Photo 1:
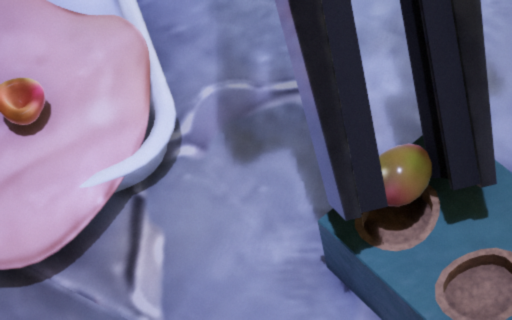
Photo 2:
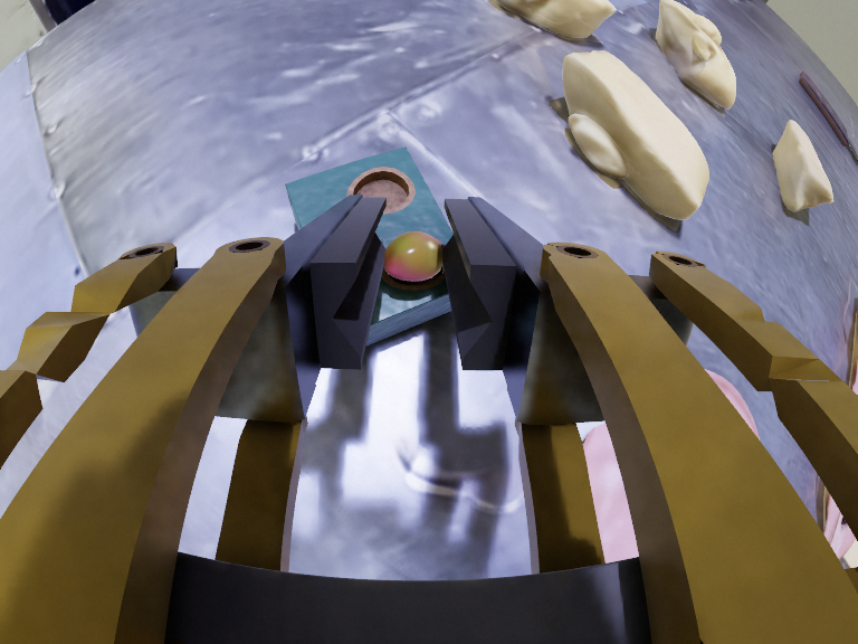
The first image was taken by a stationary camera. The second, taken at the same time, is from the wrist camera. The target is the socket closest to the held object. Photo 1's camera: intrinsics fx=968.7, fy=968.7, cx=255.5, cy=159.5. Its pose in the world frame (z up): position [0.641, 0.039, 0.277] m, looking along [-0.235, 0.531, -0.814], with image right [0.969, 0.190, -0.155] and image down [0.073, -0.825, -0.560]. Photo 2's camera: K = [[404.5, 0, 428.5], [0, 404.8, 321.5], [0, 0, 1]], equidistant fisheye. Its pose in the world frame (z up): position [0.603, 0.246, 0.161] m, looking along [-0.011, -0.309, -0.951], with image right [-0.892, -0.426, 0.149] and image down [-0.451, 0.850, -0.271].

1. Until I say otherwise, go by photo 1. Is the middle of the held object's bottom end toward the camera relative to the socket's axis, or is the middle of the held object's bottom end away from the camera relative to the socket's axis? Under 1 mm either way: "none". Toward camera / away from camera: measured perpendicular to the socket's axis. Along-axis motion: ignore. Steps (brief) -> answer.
Photo 1: bottom at (400, 177), socket at (398, 213)
Photo 2: bottom at (411, 261), socket at (415, 262)
Let g be the gap along the axis, d the offset away from photo 1's camera, and s the offset to the right in photo 1
s ≈ 1.4 mm
In photo 1 it looks 10.0 mm out along the axis: 0.52 g + 0.86 d = 10.0
In photo 2 it looks 0.1 mm out along the axis: 0.42 g - 0.91 d + 0.03 s = 0.1
Solving: g = 11.0 mm, d = 5.0 mm
=> away

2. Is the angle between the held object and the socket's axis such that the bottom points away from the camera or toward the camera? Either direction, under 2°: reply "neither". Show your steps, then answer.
Bottom at (400, 177)
10 mm back along its center line: (394, 162)
If it were straight, that would be at (399, 158)
The difference has a component of 3.0 px toward the camera
At about 2.97 px/mm, that's 3.0 / 2.97 = 1.0 mm
Its tail end leans asin(1.0 / 10) = 6° that way, so its bottom points away from the camera
=> away

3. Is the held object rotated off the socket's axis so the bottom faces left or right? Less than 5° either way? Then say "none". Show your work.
Bottom at (400, 177)
10 mm back along its center line: (394, 162)
If it were straight, that would be at (399, 158)
The difference has a component of 4.8 px left
At about 3.62 px/mm, that's 4.8 / 3.62 = 1.3 mm
Its tail end leans asin(1.3 / 10) = 7° that way, so its bottom points right
=> right
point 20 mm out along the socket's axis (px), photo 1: (395, 175)
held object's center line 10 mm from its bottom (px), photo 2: (419, 246)
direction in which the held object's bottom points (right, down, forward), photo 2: [-0.30, 0.32, 0.90]
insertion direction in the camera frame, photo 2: [-0.15, 0.27, 0.95]
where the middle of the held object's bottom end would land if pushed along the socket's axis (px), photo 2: (408, 274)
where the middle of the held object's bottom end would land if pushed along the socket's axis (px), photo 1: (401, 198)
